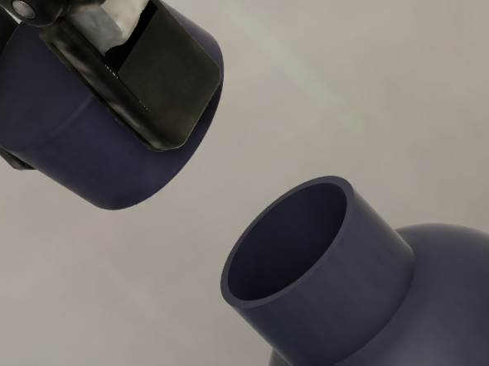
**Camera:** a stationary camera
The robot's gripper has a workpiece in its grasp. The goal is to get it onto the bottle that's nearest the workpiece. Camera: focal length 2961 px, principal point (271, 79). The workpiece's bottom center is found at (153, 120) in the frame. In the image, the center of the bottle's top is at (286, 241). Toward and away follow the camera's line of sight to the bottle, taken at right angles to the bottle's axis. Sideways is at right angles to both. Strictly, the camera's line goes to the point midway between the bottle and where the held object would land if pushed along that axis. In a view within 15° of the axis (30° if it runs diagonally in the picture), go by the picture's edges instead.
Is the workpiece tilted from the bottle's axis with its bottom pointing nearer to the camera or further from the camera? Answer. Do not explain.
further
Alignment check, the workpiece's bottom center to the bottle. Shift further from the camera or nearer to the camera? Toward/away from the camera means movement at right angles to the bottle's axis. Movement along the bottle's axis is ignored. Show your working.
Bottom at (153, 120), bottle at (286, 241)
Gap along the axis ≈ 44.4 mm
Pushed straight on, it lands at (288, 257)
Its miss has a component of 12.9 px nearer to the camera
Scale that way ≈ 2.18 px/mm
Offset = 12.9 / 2.18 = 5.9 mm
=> further
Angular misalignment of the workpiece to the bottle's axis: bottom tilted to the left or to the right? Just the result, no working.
right
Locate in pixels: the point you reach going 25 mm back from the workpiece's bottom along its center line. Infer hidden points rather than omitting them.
(63, 61)
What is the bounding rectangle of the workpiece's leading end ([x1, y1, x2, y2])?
[82, 29, 227, 212]
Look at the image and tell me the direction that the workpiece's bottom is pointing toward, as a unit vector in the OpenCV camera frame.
[0.70, 0.48, 0.53]
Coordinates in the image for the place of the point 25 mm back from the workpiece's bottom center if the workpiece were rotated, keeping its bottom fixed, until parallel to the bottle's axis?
(73, 38)
